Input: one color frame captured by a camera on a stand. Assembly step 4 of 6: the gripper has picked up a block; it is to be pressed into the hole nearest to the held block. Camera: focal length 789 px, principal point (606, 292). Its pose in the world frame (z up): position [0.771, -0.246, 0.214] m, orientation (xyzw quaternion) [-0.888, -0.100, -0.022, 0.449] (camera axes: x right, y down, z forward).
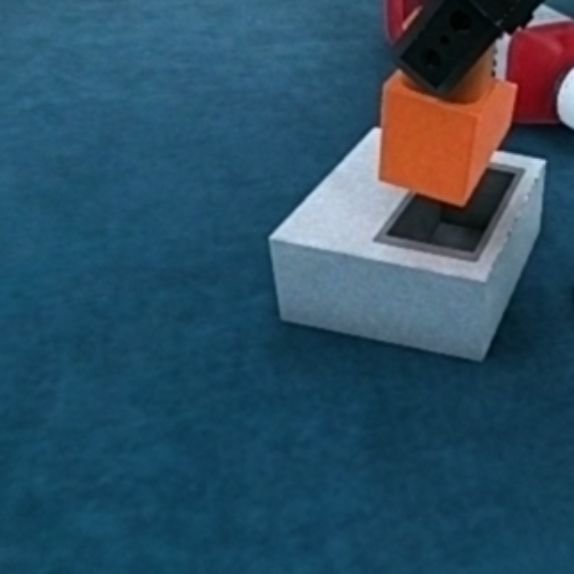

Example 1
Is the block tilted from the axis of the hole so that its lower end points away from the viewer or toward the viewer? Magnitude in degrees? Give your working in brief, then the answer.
If it were straight, the block would be seen about 62° from end-on
It's seen about 57° from end-on
Its upper end leans 62 - 57 = 5° toward the viewer, so its lower end points away from the viewer
Answer: 5° away
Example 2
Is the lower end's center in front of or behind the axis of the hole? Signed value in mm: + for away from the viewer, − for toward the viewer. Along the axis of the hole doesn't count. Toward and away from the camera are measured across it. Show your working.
Lower end at (448, 150), hole at (456, 201)
Gap along the axis ≈ 27.9 mm
Pushed straight in, it lands at (448, 211)
Its miss has a component of 10.3 px toward the viewer
Scale that way ≈ 1.27 px/mm
Offset = 10.3 / 1.27 = 8.1 mm
Answer: -8.1
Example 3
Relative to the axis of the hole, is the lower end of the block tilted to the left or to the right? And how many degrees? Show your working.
Lower end at (448, 150)
20 mm back along its center line: (454, 105)
If it were straight, that would be at (449, 102)
The difference has a component of 5.5 px to the right
At about 2.74 px/mm, that's 5.5 / 2.74 = 2.0 mm
Its upper end leans asin(2.0 / 20) = 6° that way, so its lower end points to the left
Answer: 6° left
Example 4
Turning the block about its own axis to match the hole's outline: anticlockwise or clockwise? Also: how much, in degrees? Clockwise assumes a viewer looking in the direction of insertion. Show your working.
Across its lower end, its midline runs from (408, 138) to (488, 163)
Matched to the hole, that would run from (408, 138) to (488, 162)
So it's rolled about 0°
Answer: 0°
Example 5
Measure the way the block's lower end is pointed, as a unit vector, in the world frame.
[-0.12, 0.06, -0.99]
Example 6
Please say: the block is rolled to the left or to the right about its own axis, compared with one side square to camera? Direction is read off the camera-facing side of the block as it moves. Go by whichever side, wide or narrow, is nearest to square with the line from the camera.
left
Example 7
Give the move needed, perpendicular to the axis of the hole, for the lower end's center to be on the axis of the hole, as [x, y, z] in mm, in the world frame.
[0.5, 8.7, 0.0]
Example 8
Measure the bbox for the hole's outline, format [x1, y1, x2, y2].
[384, 158, 517, 253]
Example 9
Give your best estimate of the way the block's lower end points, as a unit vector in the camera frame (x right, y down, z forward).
[-0.24, 0.72, 0.65]
